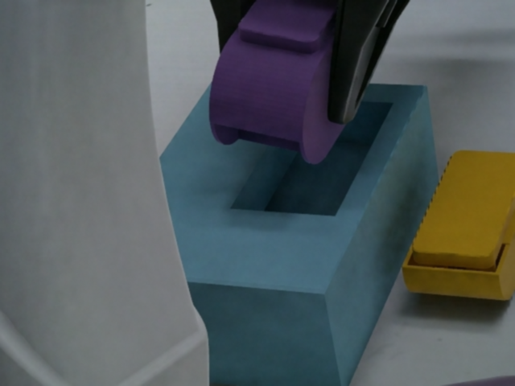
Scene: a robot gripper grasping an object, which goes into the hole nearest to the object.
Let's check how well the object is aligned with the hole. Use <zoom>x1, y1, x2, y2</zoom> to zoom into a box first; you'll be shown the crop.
<zoom>120, 0, 420, 300</zoom>
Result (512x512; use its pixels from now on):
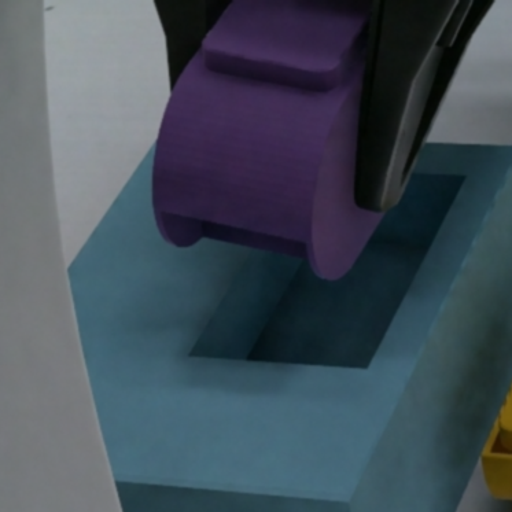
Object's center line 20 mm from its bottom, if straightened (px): x=288, y=116
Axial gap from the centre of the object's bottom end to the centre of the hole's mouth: 13 mm

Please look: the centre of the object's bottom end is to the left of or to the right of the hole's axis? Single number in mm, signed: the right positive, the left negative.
-3

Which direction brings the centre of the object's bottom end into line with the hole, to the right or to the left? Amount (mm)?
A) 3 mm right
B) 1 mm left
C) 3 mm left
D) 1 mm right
A

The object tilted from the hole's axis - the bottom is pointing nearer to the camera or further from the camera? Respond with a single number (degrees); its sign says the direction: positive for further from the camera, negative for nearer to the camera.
+7
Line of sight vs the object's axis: 52 degrees
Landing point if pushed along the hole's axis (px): x=314, y=259
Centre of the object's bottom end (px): x=304, y=204

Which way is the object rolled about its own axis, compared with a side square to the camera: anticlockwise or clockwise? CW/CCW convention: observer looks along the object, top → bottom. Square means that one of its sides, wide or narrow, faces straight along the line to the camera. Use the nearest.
Clockwise

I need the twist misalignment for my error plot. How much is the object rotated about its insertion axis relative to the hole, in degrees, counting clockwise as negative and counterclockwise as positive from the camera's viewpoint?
-4°

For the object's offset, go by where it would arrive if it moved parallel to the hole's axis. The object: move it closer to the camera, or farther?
Closer

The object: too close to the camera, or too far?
Too far

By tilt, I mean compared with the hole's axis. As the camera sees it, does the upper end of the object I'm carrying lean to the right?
Yes

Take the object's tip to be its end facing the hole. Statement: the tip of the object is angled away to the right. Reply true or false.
false
